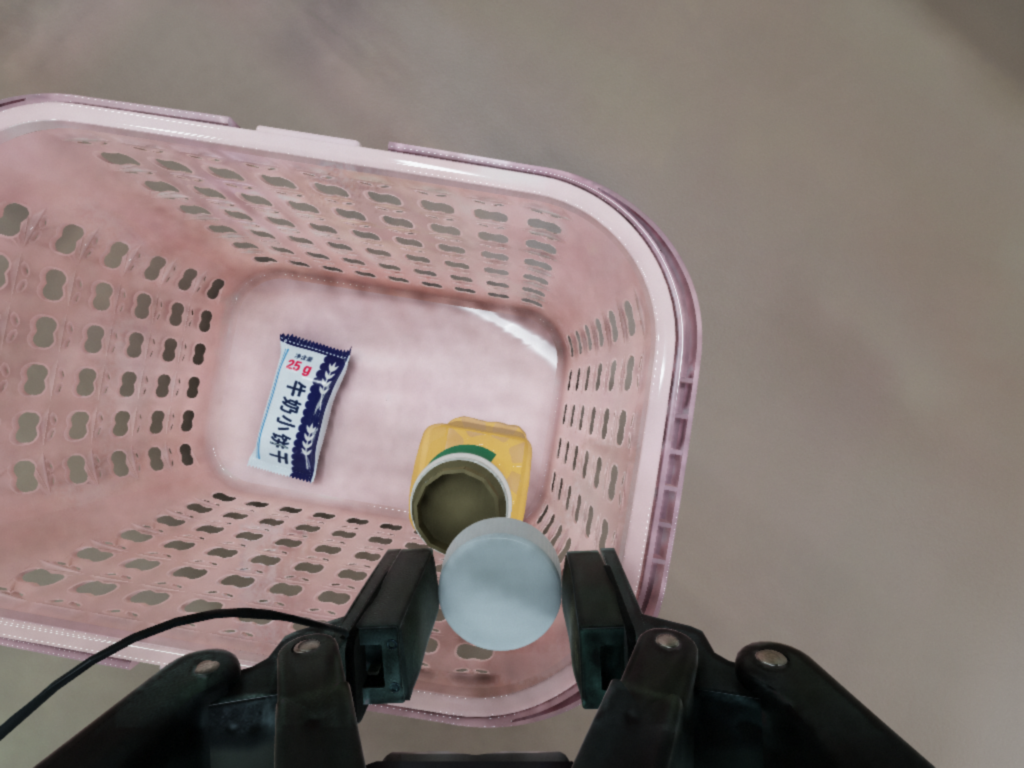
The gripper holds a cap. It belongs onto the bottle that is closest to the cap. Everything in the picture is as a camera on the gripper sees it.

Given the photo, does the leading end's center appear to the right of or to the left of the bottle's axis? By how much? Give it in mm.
Right, 21.2 mm
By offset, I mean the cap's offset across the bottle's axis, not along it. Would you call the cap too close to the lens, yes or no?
No
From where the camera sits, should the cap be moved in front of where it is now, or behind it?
in front
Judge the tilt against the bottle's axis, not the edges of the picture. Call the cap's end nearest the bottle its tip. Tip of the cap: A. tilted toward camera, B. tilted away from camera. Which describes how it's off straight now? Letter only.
A
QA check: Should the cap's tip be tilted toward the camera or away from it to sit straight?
The tip should be tilted 8° away from the camera.
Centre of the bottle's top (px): (456, 512)
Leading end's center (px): (501, 573)
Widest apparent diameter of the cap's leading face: 119 px
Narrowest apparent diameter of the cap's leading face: 112 px
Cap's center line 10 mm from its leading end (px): (500, 589)
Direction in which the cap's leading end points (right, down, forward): [0.02, -0.12, 0.99]
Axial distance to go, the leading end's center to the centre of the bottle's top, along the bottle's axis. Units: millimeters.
Unclear from nearly end-on: roughly 9 to 30 mm. A side view would help.
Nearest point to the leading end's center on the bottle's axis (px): (446, 530)
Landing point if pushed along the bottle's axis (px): (503, 549)
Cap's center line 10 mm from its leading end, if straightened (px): (500, 585)
